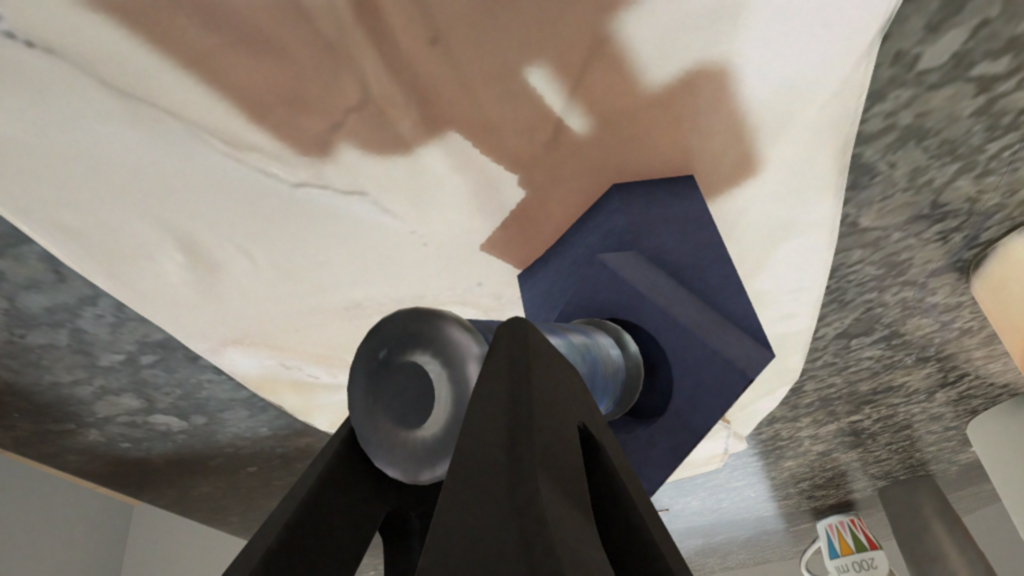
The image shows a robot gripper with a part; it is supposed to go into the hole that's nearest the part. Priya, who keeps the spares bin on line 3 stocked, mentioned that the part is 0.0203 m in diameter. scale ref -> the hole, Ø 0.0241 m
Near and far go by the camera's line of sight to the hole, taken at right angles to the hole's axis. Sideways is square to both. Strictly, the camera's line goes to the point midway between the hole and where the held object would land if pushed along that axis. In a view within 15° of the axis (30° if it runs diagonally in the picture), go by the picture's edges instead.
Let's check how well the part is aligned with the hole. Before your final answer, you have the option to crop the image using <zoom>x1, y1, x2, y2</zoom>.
<zoom>370, 126, 820, 576</zoom>
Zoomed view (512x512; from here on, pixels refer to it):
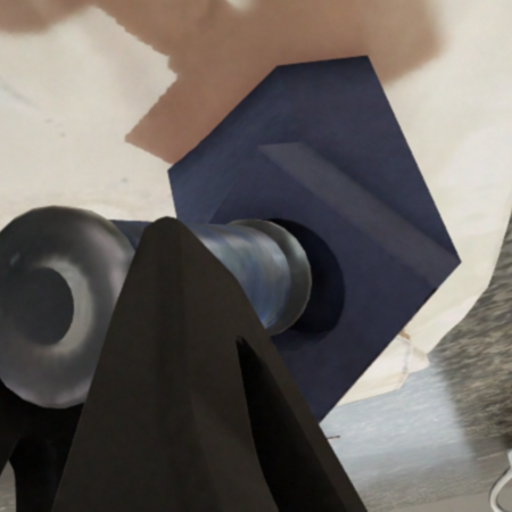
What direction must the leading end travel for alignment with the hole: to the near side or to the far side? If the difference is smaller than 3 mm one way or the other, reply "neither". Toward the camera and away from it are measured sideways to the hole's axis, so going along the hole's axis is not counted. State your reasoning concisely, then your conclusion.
Leading end at [256, 277], hole at [278, 284]
Gap along the axis ≈ 4.8 mm
Pushed straight in, it lands at [267, 272]
Its miss has a component of 4.0 px to the far side
Scale that way ≈ 4.95 px/mm
Offset = 4.0 / 4.95 = 0.8 mm
Answer: neither
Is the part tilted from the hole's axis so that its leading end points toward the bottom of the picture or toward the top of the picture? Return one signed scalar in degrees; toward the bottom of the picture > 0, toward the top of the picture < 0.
6
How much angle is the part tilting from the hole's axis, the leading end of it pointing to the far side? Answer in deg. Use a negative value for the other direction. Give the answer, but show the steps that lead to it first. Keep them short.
Leading end at [256, 277]
50 mm back along its center line: [90, 299]
If it were straight, that would be at [69, 366]
The difference has a component of 41.9 px to the near side
At about 6.62 px/mm, that's 41.9 / 6.62 = 6.3 mm
Its back end leans asin(6.3 / 50) = 7° that way, so its leading end points to the far side
Answer: 7
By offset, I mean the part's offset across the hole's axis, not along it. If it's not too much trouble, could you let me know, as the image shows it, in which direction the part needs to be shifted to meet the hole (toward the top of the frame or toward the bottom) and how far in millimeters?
Toward the bottom of the frame, 2.9 mm
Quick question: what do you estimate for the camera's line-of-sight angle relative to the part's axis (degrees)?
22
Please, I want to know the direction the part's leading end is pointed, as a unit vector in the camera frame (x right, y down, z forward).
[0.49, 0.07, 0.87]
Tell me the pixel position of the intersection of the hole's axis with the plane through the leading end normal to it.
[267, 290]
